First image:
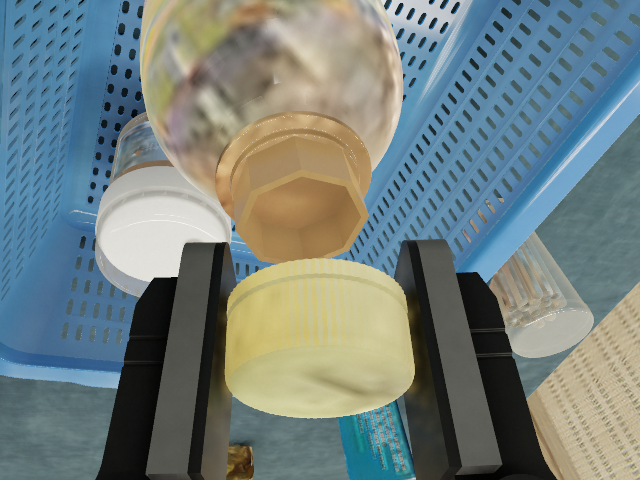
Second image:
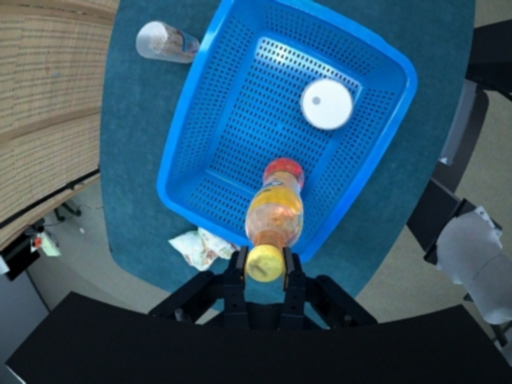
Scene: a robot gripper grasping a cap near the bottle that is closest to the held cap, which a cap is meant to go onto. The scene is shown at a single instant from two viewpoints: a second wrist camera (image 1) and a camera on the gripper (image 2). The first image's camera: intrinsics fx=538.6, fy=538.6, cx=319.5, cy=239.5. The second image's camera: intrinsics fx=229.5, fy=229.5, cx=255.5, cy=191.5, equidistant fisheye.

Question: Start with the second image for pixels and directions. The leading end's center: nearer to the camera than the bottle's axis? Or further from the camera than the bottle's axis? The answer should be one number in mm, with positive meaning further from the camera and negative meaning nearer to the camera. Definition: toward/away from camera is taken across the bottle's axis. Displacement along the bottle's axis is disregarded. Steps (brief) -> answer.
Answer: The second image: leading end at (265, 259), bottle at (267, 251)
The first image: leading end at (316, 308), bottle at (303, 223)
Let g be the gap along the axis, d the offset away from the second image's camera, and s the offset to the right in the second image
s ≈ -0.5 mm
In the second image it looks 7.1 mm out along the axis: 0.63 g + 0.78 d = 7.1
In the first image it looks 14.8 mm out along the axis: 0.69 g - 0.7 d - 0.17 s = 14.8
Solving: g = 16.8 mm, d = -4.5 mm
=> -4.5
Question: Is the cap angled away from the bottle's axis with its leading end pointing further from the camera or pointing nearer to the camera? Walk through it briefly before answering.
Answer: Leading end at (265, 259)
10 mm back along its center line: (265, 266)
If it were straight, that would be at (263, 267)
The difference has a component of 1.3 px nearer to the camera
At about 0.87 px/mm, that's 1.3 / 0.87 = 1.5 mm
Its back end leans asin(1.5 / 10) = 9° that way, so its leading end points further from the camera
=> further
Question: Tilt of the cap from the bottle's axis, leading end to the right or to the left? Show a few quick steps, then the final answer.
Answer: Leading end at (265, 259)
10 mm back along its center line: (265, 266)
If it were straight, that would be at (263, 267)
The difference has a component of 1.3 px to the right
At about 1.21 px/mm, that's 1.3 / 1.21 = 1.1 mm
Its back end leans asin(1.1 / 10) = 6° that way, so its leading end points to the left
=> left
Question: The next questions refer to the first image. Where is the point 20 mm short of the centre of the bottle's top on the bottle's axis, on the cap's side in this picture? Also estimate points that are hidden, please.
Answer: (319, 307)
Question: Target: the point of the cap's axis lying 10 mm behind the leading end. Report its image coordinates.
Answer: (318, 363)
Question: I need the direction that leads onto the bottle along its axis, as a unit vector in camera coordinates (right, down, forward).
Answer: [-0.15, -0.70, 0.70]
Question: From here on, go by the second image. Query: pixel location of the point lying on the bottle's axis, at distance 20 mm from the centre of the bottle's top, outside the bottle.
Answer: (264, 265)
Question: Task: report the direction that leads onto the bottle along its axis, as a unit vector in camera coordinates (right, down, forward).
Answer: [0.17, -0.40, 0.90]
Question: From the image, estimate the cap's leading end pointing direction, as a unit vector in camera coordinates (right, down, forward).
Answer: [0.04, -0.28, 0.96]
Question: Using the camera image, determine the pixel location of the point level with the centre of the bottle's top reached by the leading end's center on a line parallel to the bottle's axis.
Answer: (267, 248)
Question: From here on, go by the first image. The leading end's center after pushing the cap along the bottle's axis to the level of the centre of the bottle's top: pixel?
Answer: (304, 240)
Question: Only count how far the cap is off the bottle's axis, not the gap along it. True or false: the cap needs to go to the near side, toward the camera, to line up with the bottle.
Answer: True
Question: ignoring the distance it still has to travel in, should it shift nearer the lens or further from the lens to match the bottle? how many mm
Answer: nearer the lens, 4.5 mm
